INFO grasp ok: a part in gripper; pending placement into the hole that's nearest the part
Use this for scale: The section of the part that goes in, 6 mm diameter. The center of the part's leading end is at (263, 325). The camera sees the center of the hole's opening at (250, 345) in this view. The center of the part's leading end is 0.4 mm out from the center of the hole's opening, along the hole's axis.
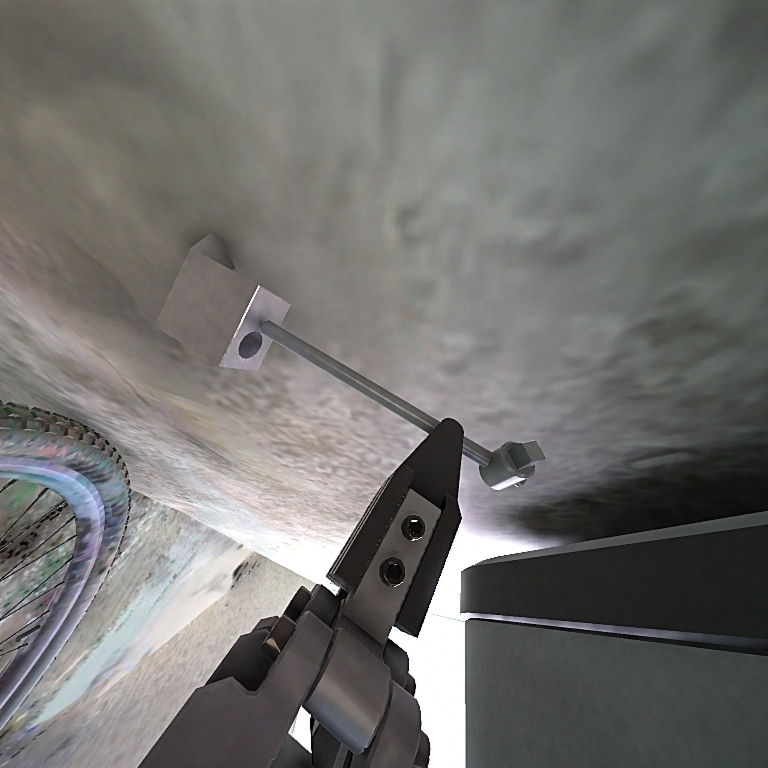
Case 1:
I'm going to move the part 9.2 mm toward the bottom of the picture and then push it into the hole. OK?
Not yet. Swing the part's rear end 4° toward the viewer, pivoting on its leading end. Then make that move, and push it straight in.
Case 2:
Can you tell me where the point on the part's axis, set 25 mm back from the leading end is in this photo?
(316, 356)
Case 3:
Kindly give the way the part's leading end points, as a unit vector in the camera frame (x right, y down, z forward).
[-0.85, -0.50, 0.12]
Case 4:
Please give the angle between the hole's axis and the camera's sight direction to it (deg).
54
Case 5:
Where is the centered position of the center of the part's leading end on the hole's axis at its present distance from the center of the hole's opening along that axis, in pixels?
(251, 345)
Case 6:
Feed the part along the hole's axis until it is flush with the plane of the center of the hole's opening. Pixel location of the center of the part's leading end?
(263, 325)
